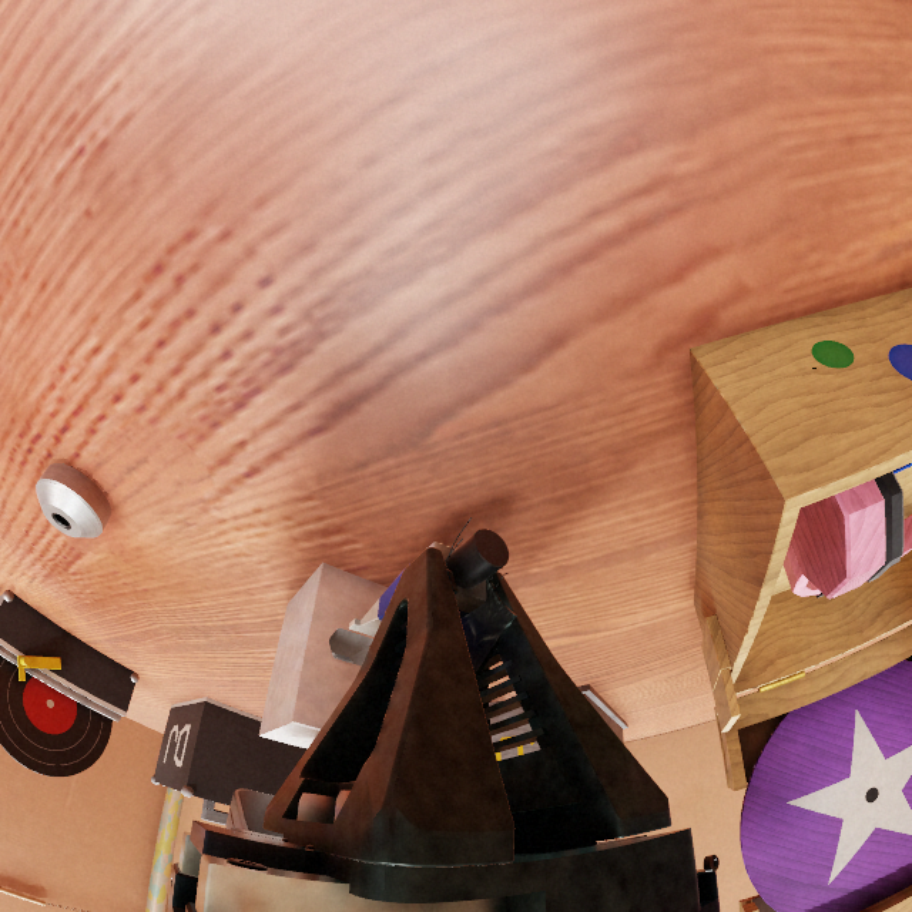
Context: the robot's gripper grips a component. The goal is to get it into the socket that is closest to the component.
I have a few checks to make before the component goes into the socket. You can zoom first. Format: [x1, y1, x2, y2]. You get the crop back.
[220, 480, 540, 800]
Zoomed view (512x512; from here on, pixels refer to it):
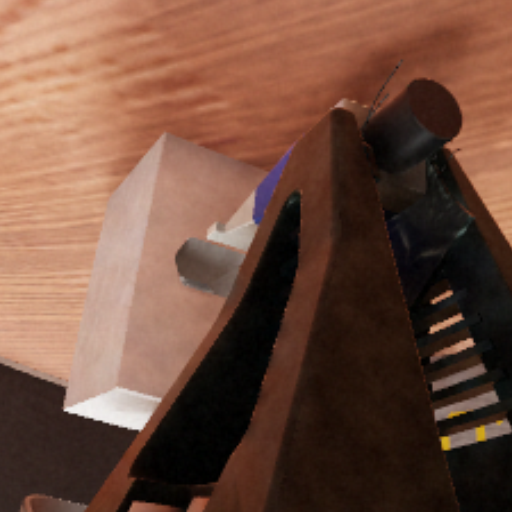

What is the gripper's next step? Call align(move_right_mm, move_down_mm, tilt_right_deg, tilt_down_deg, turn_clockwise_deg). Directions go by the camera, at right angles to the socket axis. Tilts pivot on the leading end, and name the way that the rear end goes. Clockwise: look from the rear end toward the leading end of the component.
align(1.9, -2.1, 1, 1, 0)
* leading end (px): [253, 248]
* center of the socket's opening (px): [219, 270]
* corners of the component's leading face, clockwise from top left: [207, 228], [298, 257], [297, 266], [205, 238]
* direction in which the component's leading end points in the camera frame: [-0.56, 0.61, 0.56]
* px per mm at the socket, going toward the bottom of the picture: 3.8
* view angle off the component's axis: 33°
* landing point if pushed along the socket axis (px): [211, 276]
